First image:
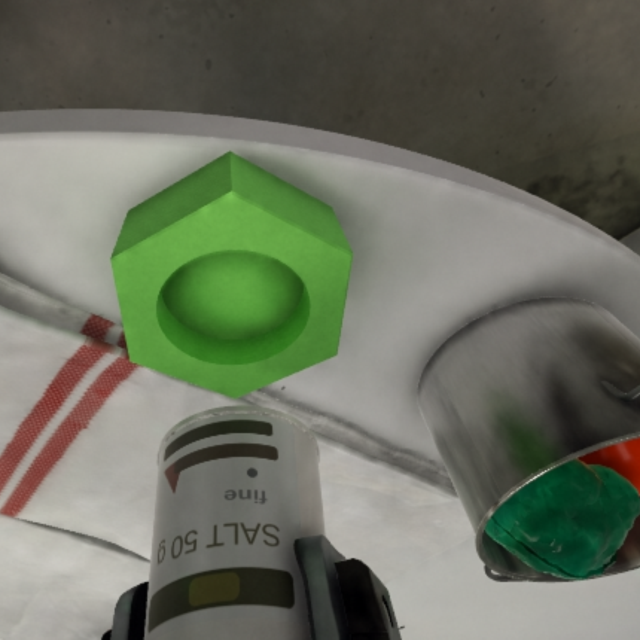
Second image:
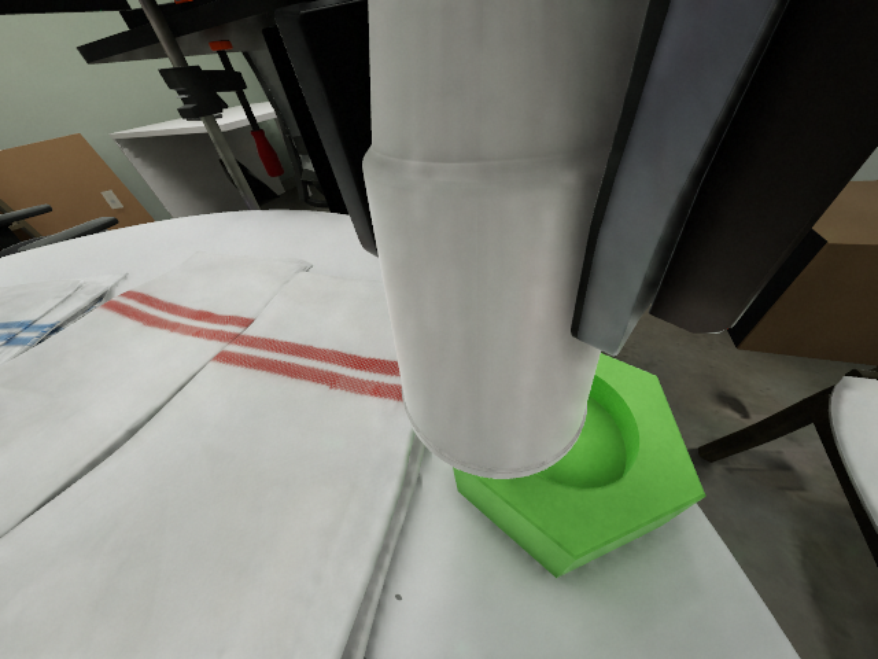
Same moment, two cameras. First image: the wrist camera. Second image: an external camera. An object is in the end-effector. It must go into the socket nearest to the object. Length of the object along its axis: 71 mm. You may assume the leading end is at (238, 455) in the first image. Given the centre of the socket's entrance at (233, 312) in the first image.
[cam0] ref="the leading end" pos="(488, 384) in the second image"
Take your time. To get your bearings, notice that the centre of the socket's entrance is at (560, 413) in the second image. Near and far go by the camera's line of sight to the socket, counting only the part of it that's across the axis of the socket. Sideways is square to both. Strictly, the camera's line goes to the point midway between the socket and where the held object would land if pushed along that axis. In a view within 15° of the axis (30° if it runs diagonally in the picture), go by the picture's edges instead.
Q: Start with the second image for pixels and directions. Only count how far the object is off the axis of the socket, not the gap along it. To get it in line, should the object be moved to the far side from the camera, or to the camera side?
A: To the far side from the camera, 17.1 mm.
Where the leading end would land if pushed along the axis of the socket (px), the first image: (235, 373)
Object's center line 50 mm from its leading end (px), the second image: (486, 164)
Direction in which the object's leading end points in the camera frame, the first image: [-0.03, -0.57, 0.82]
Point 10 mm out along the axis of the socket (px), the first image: (234, 333)
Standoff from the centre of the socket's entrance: 32.1 mm
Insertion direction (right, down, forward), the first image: [-0.04, -0.57, 0.82]
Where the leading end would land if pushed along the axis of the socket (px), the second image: (489, 442)
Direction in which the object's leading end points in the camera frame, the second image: [0.12, 0.73, 0.67]
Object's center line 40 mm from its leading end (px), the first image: (242, 616)
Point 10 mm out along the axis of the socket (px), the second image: (565, 396)
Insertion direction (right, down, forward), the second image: [0.12, 0.72, 0.68]
